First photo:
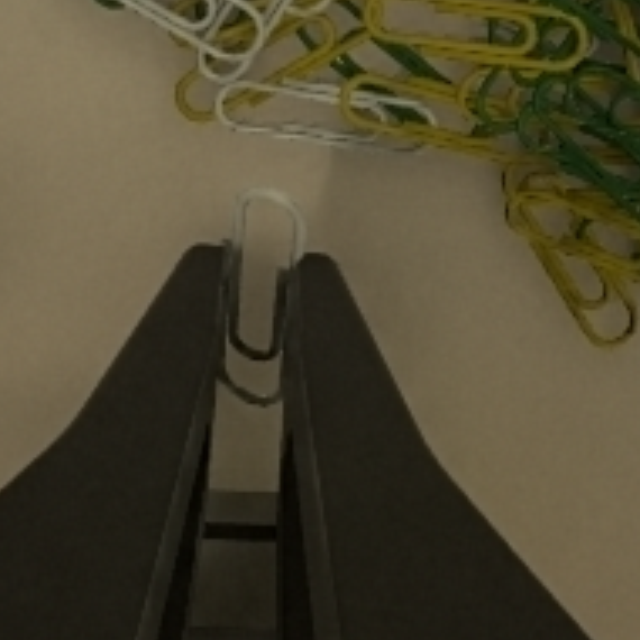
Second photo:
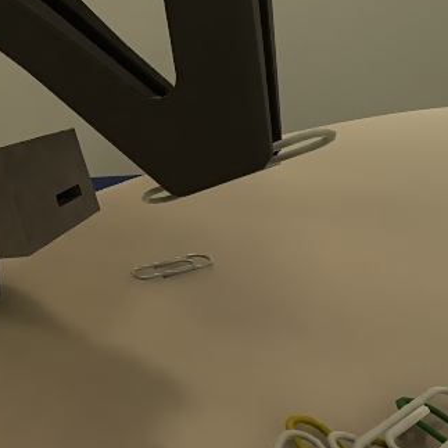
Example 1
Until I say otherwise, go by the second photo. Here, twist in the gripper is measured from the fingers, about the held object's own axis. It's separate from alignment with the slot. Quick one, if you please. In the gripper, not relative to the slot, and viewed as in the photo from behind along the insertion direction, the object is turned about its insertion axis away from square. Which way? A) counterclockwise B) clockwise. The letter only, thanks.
B
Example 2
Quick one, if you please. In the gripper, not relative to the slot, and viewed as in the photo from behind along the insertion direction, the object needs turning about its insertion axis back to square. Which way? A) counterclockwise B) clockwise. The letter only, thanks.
A
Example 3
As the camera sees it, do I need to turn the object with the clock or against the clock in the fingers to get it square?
against
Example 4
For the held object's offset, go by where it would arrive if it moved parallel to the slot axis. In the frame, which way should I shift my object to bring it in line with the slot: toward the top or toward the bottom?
top
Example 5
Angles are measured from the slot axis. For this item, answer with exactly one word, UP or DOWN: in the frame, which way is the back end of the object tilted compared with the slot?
UP
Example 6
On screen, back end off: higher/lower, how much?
Higher, 9.7°
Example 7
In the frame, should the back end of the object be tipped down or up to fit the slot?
down
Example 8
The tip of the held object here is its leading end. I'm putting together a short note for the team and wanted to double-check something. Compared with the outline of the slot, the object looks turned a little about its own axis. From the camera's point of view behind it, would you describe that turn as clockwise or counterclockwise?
Clockwise
